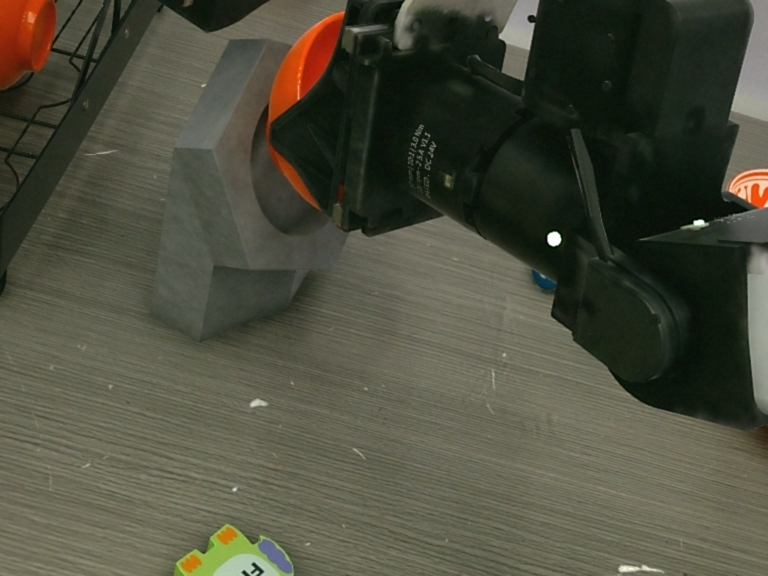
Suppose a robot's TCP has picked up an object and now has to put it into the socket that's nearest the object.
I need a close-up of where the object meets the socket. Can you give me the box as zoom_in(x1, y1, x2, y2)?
zoom_in(120, 0, 460, 340)
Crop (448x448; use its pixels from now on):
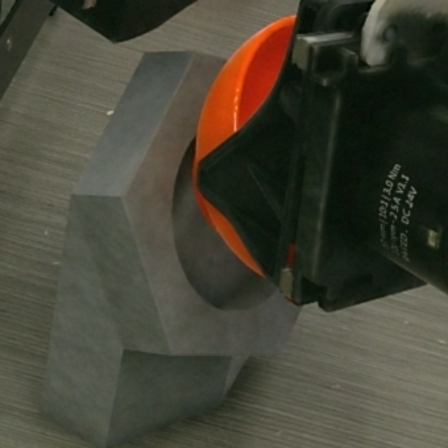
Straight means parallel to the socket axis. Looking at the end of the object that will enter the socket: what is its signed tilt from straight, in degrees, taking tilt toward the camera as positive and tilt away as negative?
-3°
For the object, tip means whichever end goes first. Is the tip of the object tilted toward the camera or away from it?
away
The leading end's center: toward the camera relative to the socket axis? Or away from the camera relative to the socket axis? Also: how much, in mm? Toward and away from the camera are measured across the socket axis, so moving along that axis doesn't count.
Toward, 13.0 mm
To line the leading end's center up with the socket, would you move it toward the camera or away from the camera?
Away
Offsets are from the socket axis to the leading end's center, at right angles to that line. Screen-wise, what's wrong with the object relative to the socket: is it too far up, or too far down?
It's too far up on the screen.
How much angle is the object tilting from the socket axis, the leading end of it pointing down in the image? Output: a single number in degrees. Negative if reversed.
14
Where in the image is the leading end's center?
(233, 186)
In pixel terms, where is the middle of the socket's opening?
(241, 211)
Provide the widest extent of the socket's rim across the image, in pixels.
203 px
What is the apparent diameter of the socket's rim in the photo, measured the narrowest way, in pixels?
132 px
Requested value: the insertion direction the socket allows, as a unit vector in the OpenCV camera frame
[-0.80, -0.11, 0.58]
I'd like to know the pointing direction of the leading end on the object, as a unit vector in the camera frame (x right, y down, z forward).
[-0.76, 0.12, 0.64]
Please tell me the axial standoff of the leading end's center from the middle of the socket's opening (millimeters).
6.2 mm
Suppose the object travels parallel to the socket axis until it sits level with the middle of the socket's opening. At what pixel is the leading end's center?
(222, 185)
